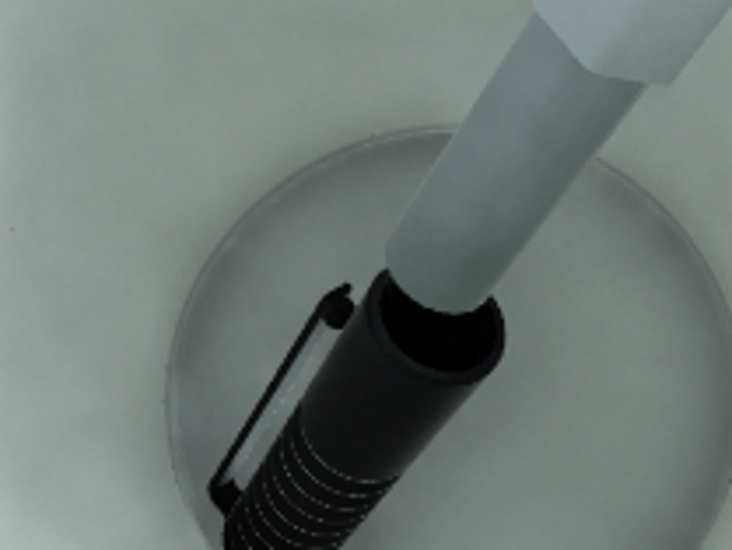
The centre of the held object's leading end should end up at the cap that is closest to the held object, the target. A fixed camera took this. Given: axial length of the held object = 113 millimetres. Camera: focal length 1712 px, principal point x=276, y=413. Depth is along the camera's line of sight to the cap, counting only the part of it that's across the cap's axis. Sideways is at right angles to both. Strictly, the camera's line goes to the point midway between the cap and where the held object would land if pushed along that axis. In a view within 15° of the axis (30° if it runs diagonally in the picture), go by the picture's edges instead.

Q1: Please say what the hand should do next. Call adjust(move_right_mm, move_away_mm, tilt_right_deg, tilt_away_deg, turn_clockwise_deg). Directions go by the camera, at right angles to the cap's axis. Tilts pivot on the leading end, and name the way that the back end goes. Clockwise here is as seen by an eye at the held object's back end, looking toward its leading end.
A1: adjust(2.4, 3.7, 0, -4, 0)
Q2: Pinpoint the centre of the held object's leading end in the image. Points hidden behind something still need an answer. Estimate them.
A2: x=438, y=265
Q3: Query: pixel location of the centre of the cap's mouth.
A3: x=438, y=317
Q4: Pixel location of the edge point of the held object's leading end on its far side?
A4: x=462, y=232
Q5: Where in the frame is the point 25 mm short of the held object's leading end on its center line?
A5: x=598, y=39
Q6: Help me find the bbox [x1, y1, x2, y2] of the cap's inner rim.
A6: [379, 265, 497, 372]
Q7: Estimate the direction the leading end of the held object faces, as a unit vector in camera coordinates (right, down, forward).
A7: [-0.34, 0.52, 0.78]
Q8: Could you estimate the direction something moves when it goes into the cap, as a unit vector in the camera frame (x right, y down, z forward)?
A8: [-0.30, 0.47, 0.83]
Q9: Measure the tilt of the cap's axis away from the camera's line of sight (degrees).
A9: 40°
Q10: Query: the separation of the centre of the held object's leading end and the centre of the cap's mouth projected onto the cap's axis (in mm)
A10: 9.6 mm
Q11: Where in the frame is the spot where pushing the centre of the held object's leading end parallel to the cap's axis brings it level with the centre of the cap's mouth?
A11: x=393, y=329
